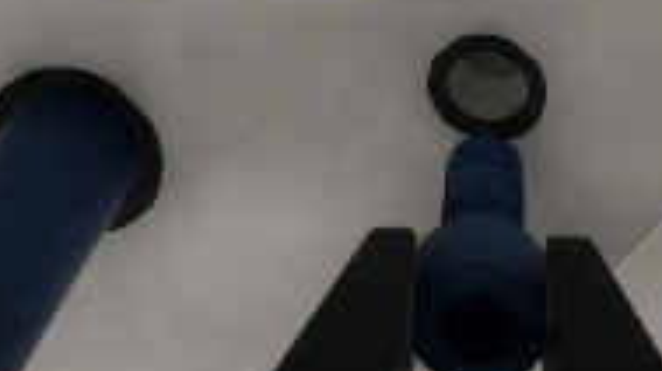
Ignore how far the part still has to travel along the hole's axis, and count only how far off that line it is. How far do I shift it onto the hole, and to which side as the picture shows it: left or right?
1.4 mm to the left
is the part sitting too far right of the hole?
yes
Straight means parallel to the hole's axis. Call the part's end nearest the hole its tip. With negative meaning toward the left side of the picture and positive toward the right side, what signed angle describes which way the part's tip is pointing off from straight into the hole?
-4°
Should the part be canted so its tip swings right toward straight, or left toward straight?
Right
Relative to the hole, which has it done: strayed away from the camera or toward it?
away
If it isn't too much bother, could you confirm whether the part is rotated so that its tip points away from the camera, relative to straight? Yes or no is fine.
Yes
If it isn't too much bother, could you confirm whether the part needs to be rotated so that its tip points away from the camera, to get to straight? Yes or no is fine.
No
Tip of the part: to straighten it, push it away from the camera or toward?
Toward
